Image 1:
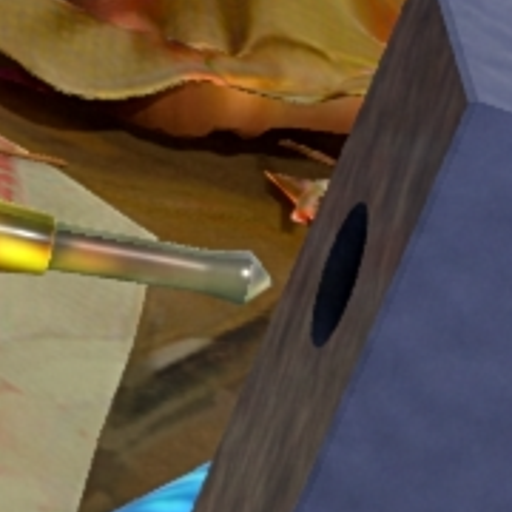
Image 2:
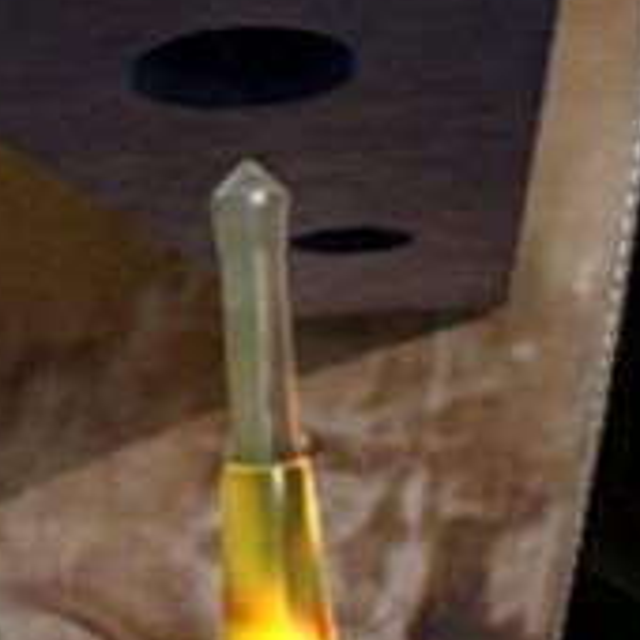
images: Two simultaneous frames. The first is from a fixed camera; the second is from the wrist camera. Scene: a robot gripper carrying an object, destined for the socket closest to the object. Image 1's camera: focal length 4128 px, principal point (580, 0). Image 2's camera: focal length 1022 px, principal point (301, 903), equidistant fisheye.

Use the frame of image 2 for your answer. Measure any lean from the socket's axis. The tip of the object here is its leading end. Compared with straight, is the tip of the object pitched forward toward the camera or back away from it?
The tip is pitched forward toward the camera.
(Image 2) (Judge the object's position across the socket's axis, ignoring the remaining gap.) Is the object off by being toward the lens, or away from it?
Away from the lens, 2.8 mm.
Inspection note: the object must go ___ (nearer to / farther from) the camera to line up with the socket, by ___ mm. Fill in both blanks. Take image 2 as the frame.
Nearer to, 2.8 mm
